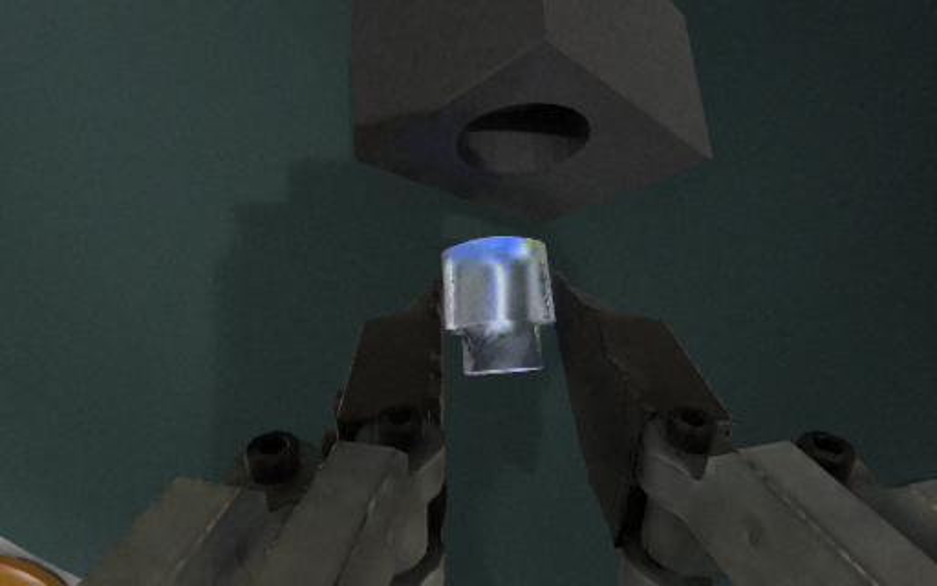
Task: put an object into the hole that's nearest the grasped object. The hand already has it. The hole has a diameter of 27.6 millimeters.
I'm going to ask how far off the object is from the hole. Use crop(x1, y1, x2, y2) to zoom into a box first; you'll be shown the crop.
crop(310, 20, 680, 390)
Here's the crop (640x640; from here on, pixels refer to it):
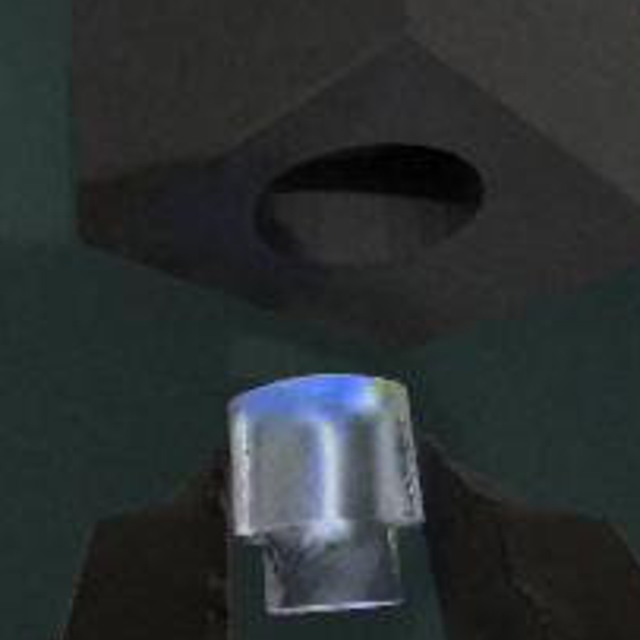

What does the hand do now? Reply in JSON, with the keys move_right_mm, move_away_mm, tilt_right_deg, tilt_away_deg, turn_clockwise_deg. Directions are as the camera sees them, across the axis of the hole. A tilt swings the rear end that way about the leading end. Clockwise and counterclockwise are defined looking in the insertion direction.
{"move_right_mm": 8.2, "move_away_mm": -7.9, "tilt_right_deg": 0, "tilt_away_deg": -5, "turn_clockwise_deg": 0}

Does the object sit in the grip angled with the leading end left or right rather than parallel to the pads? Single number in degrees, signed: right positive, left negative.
-4.0

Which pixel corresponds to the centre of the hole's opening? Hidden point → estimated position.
(367, 210)

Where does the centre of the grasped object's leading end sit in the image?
(316, 393)

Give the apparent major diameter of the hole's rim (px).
233

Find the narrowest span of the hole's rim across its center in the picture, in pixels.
116

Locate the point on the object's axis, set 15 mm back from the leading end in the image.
(327, 514)

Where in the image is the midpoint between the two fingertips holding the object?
(321, 456)

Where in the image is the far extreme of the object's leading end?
(321, 413)

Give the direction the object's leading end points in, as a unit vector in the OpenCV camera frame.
[-0.08, -0.98, 0.18]

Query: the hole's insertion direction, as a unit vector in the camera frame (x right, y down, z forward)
[-0.07, -0.96, 0.26]

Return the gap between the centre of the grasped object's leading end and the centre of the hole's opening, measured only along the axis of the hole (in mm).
19.4

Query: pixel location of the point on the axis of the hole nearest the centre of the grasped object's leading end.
(384, 362)

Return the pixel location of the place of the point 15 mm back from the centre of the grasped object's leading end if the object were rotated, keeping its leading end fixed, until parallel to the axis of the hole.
(327, 512)

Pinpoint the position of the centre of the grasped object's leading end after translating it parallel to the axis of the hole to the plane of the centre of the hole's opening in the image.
(304, 249)
